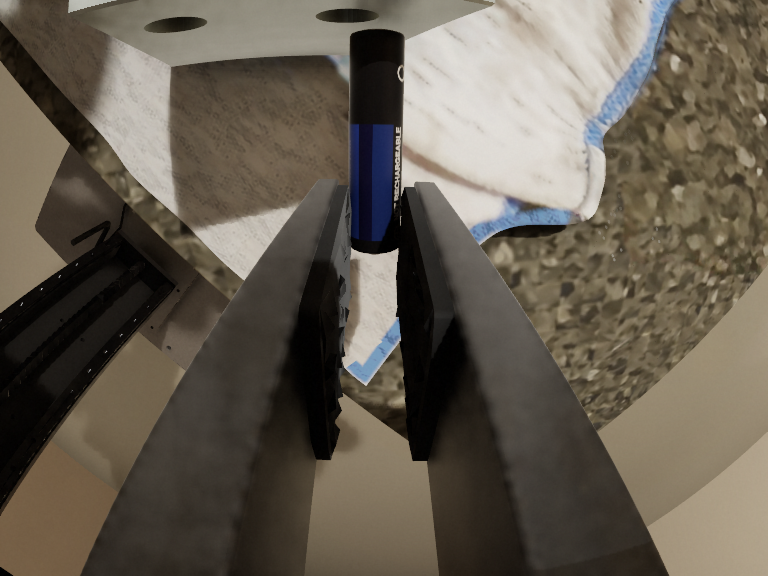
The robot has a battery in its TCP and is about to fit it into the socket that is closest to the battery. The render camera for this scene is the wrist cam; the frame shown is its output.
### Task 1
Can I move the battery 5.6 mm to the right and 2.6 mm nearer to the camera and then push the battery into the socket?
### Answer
Not yet. That move goes the wrong way. Move the battery 5.6 mm to the left and 2.6 mm nearer to the camera. Then guide it straight in.
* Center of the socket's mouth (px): (347, 16)
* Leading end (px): (377, 32)
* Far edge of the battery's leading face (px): (376, 37)
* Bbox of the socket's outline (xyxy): [315, 8, 378, 22]
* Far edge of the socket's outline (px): (348, 22)
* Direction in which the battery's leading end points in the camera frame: [0.02, -0.91, -0.42]
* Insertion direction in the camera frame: [0.01, -0.90, -0.43]
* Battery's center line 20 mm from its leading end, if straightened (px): (376, 133)
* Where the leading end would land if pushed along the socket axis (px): (377, 19)
